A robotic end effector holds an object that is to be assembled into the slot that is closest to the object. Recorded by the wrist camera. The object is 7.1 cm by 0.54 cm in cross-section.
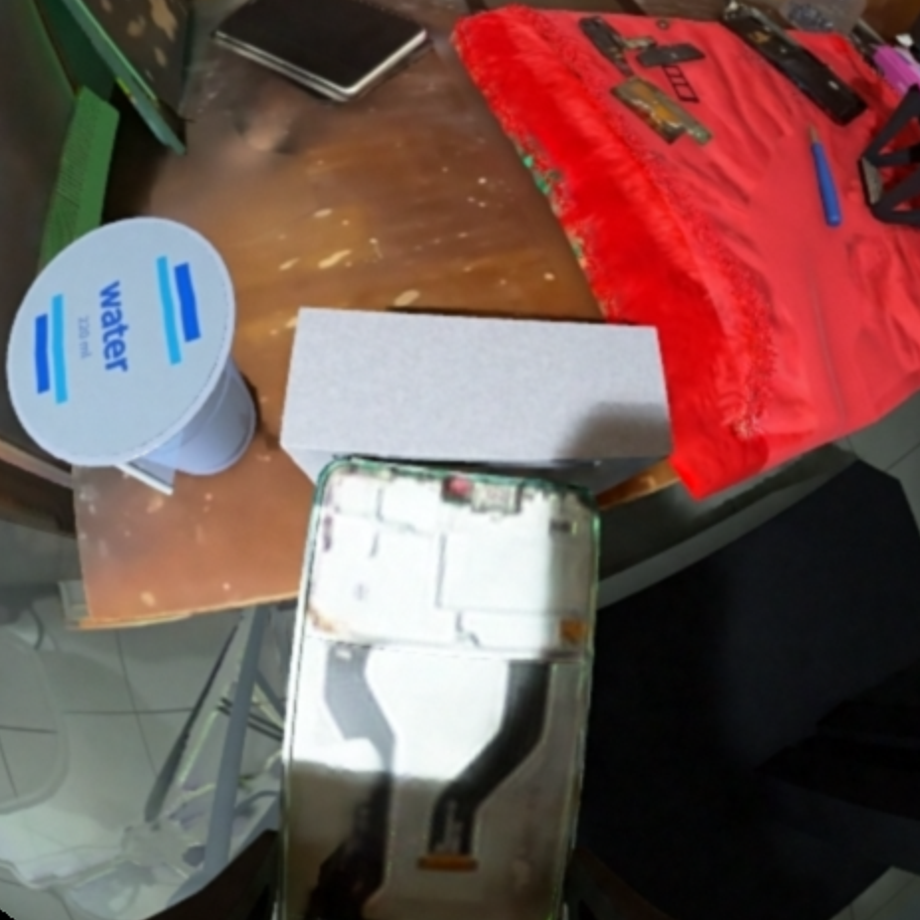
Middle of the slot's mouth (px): (469, 464)
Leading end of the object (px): (462, 473)
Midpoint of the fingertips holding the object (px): (425, 862)
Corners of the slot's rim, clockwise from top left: (331, 454), (602, 461), (594, 466), (334, 460)
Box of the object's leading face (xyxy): [335, 454, 587, 486]
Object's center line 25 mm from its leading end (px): (452, 571)
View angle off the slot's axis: 78 degrees
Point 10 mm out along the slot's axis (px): (469, 500)
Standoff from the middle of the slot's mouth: 4.0 mm
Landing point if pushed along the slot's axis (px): (462, 458)
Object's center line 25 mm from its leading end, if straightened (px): (462, 572)
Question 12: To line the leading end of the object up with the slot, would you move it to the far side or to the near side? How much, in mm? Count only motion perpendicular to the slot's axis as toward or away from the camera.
Unclear from this view: probably between 2.0 mm to the far side and 13.0 mm to the far side. A closer look or another angle would help.
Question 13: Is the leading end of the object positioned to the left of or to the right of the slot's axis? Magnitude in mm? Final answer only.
1.8 mm left
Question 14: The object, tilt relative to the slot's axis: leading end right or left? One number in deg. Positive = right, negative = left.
5
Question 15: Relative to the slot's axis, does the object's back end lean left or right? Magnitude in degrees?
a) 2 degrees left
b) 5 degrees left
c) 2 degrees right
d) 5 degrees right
b
